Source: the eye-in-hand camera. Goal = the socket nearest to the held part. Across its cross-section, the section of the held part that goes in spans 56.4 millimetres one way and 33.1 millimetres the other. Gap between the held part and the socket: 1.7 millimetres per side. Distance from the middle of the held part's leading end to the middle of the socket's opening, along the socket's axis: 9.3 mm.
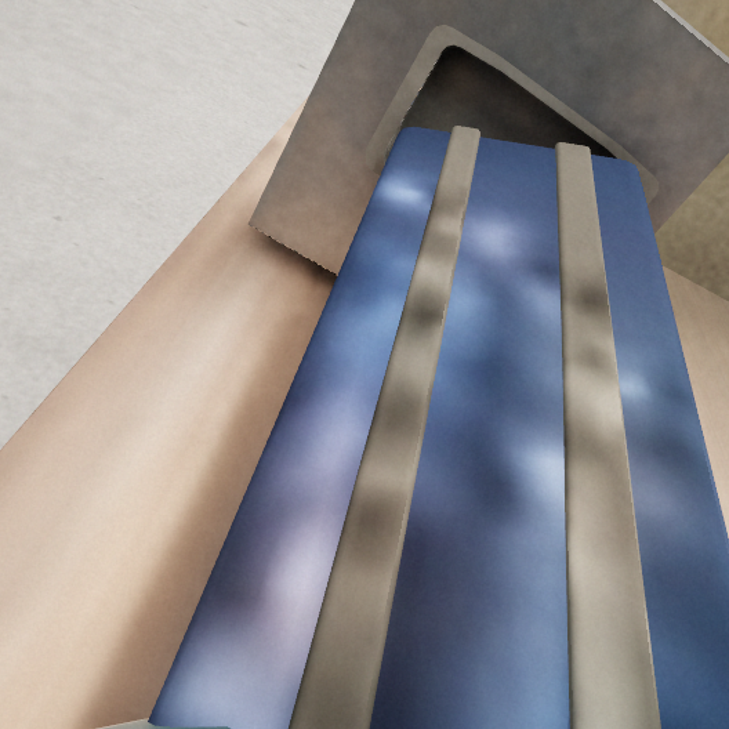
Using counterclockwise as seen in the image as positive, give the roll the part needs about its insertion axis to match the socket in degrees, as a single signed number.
-26

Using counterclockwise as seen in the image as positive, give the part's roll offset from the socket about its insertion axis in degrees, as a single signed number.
26

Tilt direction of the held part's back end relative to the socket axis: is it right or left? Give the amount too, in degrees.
0°

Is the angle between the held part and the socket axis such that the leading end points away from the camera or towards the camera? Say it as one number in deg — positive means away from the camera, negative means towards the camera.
-7

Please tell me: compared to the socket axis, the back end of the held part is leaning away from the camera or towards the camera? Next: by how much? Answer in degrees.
Away, 7°

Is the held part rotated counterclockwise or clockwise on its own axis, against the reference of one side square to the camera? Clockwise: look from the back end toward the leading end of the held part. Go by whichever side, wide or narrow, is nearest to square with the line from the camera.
Clockwise

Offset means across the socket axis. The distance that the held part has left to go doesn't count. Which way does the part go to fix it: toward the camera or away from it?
Toward the camera, 3 mm.

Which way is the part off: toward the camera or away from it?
Away from the camera, 3 mm.

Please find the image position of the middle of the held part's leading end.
(510, 197)

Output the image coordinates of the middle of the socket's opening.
(512, 171)

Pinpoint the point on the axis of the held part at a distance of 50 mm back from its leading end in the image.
(499, 327)

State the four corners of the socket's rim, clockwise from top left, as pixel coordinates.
(451, 34), (649, 179), (561, 281), (377, 163)

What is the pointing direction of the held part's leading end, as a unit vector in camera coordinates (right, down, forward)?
[0.07, -0.66, 0.75]

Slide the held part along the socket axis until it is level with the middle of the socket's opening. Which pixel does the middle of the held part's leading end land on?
(511, 183)

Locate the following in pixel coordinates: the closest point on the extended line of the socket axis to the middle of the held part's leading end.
(511, 184)
